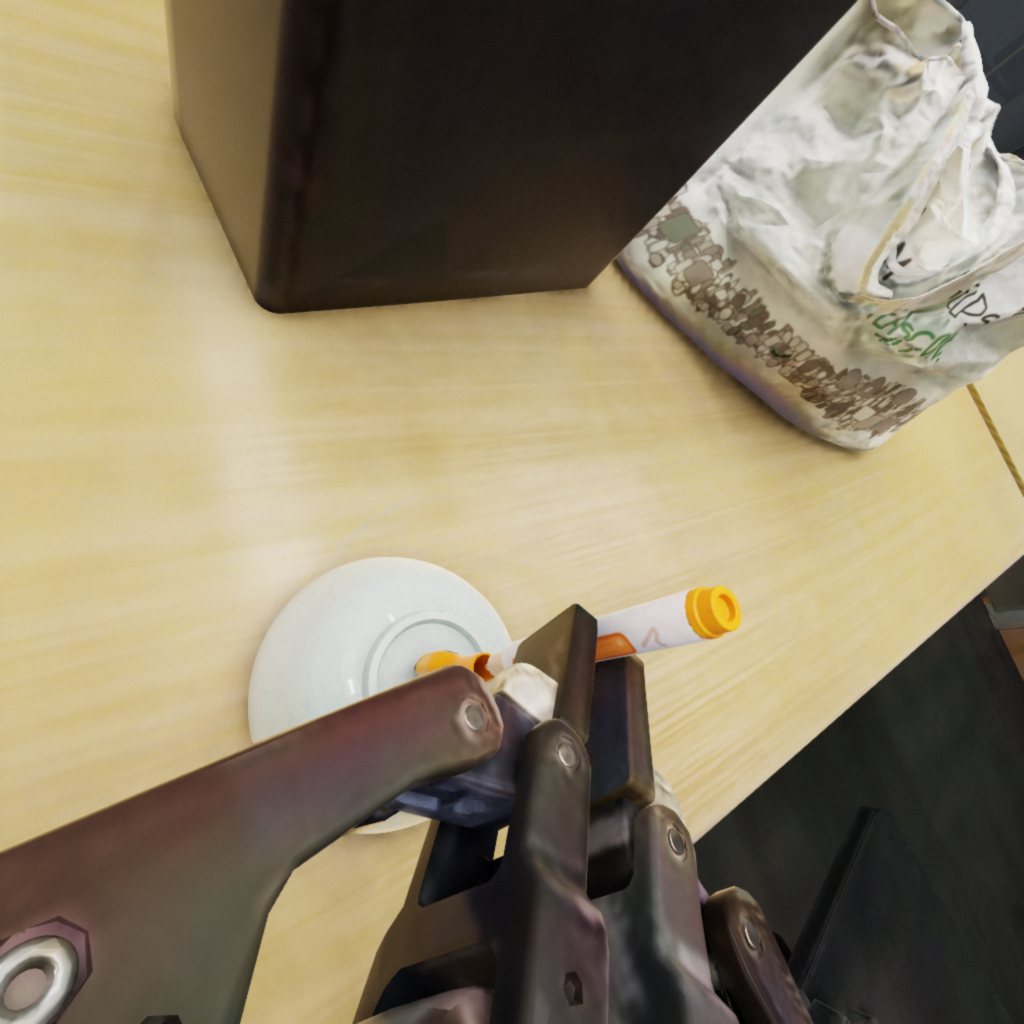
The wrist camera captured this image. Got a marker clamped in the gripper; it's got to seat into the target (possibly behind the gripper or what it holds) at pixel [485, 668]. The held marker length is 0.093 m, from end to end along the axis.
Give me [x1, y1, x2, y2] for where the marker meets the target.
[440, 620, 540, 720]
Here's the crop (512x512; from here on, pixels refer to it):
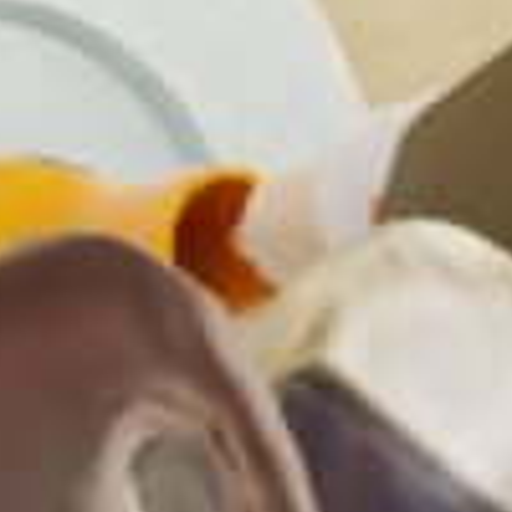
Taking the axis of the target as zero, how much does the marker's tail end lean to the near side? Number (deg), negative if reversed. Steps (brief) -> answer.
Leading end at (240, 242)
10 mm back along its center line: (319, 224)
If it were straight, that would be at (313, 233)
The difference has a component of 7.7 px to the far side
At about 14.32 px/mm, that's 7.7 / 14.32 = 0.5 mm
Its tail end leans asin(0.5 / 10) = 3° that way, so its leading end points to the near side
Answer: -3
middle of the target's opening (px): (232, 247)
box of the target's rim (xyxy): [171, 177, 292, 318]
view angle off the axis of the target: 27 degrees
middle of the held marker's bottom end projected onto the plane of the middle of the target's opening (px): (230, 243)
